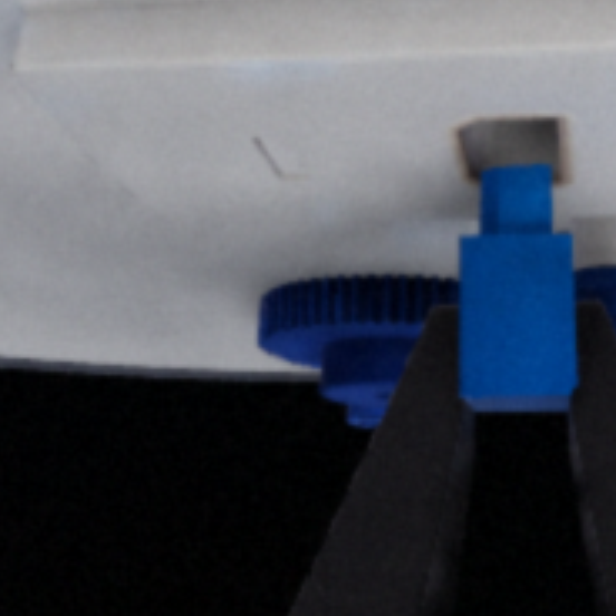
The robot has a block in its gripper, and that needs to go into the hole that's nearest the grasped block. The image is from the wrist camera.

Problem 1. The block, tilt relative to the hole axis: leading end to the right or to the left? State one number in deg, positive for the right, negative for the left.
0

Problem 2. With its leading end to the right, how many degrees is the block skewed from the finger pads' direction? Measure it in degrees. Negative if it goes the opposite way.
0

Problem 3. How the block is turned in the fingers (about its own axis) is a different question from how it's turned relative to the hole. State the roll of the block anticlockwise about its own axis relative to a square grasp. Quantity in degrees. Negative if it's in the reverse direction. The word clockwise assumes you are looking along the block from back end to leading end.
-3

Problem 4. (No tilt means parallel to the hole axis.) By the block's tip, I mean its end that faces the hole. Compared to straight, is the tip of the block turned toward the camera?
Yes

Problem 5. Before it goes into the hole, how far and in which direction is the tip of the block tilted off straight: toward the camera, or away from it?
4° toward the camera

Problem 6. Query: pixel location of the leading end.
(515,186)

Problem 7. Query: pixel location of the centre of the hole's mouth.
(512,154)

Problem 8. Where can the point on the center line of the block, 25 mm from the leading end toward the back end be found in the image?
(518,397)

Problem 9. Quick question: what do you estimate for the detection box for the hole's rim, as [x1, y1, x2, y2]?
[459, 119, 560, 184]

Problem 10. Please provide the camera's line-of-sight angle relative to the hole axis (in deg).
67°

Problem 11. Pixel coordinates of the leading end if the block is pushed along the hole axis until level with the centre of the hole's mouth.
(514,156)
